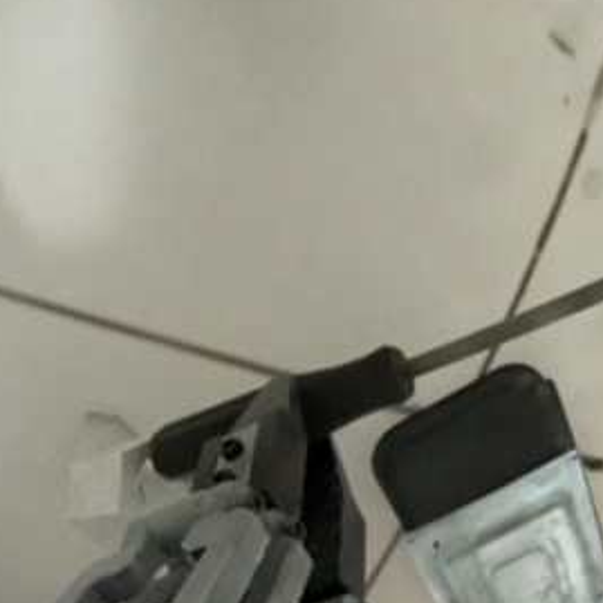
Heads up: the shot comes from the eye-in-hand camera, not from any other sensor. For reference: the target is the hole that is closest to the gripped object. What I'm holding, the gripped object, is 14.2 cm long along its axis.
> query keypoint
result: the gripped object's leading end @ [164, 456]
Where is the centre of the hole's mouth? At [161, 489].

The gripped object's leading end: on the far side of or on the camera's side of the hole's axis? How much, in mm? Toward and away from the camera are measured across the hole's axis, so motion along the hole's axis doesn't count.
far side, 2 mm
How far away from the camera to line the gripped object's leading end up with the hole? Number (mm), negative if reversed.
-2
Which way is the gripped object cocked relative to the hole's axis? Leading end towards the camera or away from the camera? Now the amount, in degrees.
towards, 9°
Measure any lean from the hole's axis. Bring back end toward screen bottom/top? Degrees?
Toward screen bottom, 4°
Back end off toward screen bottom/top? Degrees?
Toward screen top, 4°
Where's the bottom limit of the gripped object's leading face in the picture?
[171, 482]
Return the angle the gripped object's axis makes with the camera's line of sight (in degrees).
50°
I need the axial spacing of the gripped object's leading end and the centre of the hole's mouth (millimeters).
2 mm
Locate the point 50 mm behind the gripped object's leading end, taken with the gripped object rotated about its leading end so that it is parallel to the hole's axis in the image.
[289, 426]
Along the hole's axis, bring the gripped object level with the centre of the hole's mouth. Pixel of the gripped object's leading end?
[159, 458]
